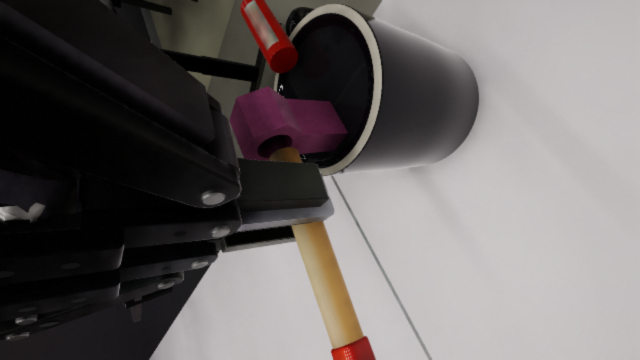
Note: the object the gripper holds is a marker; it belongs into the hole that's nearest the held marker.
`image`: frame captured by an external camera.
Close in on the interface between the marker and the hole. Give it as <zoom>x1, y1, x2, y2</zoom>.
<zoom>220, 80, 410, 270</zoom>
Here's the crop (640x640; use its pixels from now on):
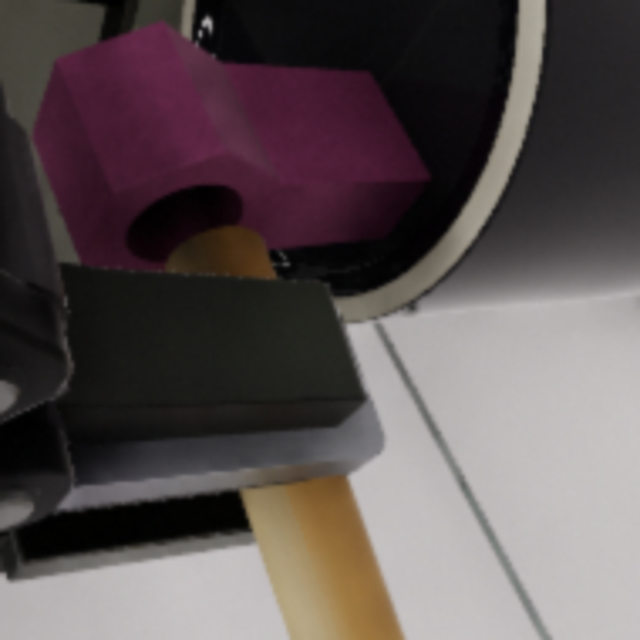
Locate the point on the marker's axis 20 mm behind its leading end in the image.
(262, 393)
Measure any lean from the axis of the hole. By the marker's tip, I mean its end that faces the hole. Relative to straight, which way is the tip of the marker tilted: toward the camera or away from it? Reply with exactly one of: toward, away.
away
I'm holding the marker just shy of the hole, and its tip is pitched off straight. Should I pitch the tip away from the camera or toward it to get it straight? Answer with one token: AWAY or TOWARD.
TOWARD
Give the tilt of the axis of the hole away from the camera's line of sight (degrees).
59
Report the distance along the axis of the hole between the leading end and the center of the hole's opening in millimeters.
1.0 mm
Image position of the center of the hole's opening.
(185, 224)
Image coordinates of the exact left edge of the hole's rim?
(128, 249)
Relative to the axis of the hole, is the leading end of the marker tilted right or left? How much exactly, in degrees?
5 degrees right
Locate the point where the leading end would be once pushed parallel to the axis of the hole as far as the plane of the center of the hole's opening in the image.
(212, 251)
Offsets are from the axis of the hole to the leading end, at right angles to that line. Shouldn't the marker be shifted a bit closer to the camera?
Yes
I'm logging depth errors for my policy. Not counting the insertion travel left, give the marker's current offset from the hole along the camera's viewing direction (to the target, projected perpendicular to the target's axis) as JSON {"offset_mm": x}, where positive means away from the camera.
{"offset_mm": 8.6}
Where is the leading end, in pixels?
(215, 258)
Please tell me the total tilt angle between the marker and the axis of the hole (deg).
5
